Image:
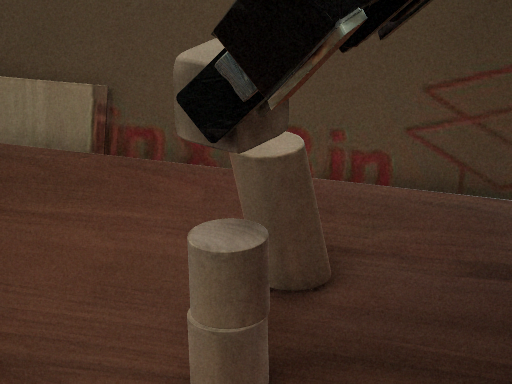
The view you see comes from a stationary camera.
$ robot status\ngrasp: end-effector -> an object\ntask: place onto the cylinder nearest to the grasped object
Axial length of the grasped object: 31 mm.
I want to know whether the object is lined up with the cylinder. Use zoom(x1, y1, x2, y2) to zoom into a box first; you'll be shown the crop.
zoom(140, 90, 340, 290)
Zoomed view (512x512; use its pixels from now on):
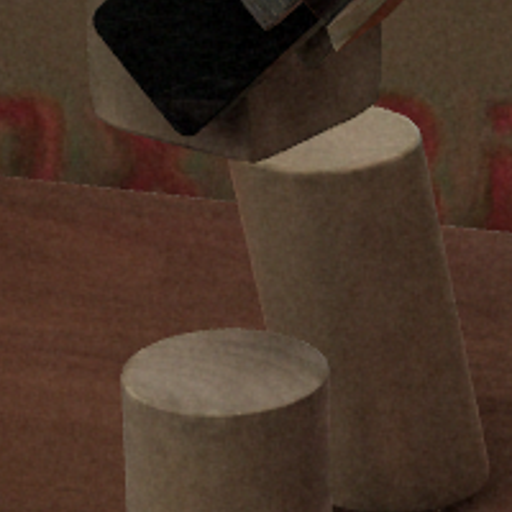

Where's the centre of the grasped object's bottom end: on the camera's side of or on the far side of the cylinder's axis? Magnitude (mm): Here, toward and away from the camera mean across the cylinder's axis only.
8.7 mm to the far side

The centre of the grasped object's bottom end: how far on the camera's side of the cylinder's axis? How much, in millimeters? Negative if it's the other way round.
-8.7

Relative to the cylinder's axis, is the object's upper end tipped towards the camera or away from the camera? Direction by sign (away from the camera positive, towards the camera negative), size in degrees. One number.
+1

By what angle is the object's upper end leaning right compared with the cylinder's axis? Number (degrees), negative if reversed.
0
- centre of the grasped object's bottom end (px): [235, 115]
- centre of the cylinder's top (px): [224, 370]
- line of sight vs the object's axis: 70°
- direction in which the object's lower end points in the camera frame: [0.03, 0.92, 0.38]

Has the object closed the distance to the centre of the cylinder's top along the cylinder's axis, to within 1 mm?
no
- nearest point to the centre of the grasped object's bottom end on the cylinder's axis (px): [216, 139]
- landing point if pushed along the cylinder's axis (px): [243, 343]
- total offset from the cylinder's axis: 9.2 mm
